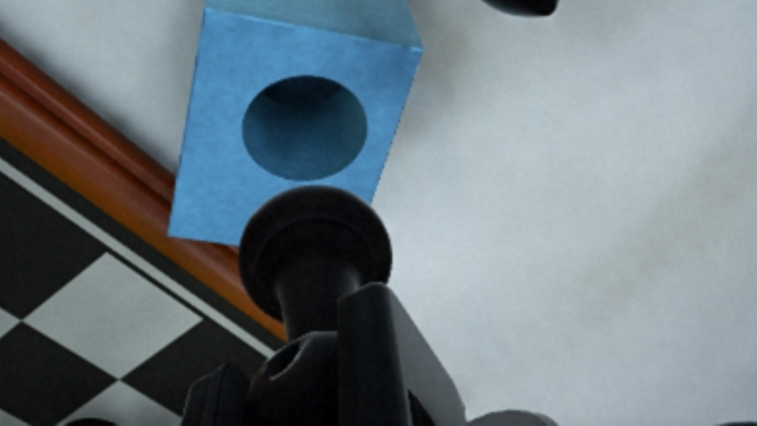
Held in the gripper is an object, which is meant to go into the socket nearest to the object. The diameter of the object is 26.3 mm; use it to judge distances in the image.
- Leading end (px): (314, 249)
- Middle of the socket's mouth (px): (304, 130)
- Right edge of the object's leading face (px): (388, 243)
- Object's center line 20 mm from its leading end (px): (319, 318)
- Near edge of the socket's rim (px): (301, 75)
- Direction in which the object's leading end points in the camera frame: [-0.04, -0.38, 0.92]
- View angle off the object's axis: 31°
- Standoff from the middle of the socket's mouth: 44.5 mm
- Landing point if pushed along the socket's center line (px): (304, 114)
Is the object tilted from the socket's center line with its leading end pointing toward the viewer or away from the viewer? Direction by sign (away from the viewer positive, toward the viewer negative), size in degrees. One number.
+11
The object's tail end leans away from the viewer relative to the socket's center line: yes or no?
No
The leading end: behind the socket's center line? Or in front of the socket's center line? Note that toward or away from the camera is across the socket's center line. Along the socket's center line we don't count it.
In front
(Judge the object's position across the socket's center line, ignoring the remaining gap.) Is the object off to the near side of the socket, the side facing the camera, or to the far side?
near
